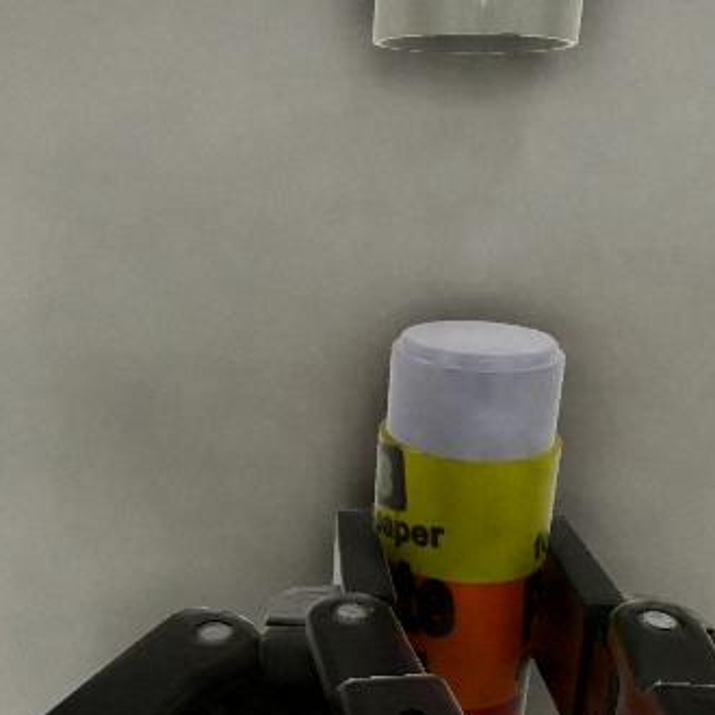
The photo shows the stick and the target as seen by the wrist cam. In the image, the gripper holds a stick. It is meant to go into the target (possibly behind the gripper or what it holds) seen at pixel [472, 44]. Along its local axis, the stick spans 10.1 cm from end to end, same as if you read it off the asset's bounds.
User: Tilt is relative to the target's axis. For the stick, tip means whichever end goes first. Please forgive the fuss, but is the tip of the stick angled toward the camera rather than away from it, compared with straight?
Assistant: Yes

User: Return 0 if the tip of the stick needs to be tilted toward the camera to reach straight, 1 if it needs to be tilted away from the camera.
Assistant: 1

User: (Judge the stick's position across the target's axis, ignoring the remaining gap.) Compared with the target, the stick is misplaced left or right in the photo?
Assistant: Right

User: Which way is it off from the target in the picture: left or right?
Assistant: Right

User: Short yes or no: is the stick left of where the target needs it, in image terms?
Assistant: No
